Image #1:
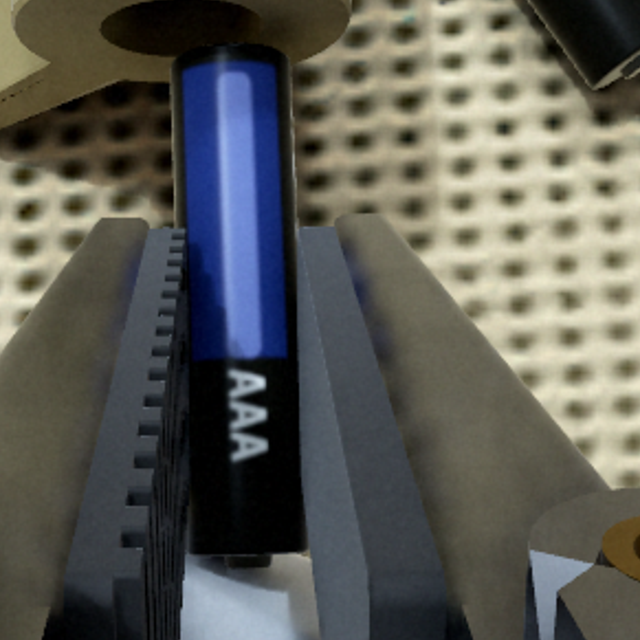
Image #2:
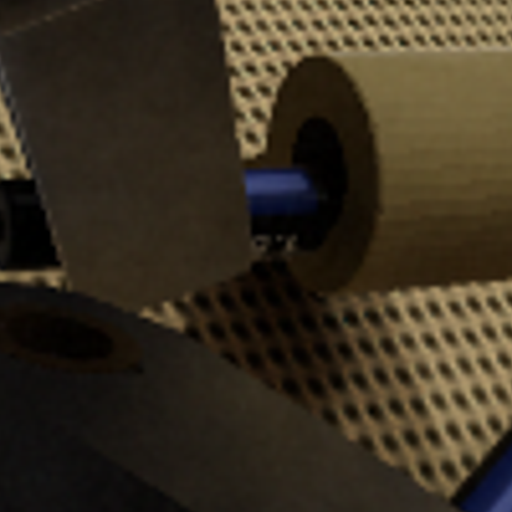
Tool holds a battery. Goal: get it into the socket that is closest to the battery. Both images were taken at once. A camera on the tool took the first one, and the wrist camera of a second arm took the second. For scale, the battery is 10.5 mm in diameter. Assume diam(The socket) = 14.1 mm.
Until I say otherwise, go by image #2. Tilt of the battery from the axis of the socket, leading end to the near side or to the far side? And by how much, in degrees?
far side, 1 degree
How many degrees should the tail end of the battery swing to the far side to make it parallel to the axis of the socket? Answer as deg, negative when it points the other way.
1
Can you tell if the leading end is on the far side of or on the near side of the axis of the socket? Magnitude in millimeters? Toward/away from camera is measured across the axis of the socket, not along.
near side, 1 mm
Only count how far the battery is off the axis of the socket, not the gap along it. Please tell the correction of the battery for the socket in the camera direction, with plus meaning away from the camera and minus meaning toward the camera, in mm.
+1 mm
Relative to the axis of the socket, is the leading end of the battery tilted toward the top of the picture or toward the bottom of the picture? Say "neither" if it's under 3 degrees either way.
neither
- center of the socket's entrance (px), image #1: x=182, y=28
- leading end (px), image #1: x=230, y=58
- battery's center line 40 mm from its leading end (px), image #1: x=247, y=516
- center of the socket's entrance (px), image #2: x=318, y=174
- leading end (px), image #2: x=311, y=210
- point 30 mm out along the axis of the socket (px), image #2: x=109, y=185
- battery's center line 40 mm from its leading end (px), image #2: x=23, y=225
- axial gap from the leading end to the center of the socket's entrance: 2 mm
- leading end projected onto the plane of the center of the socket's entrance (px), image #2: x=325, y=210
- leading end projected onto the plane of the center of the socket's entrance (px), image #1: x=229, y=35
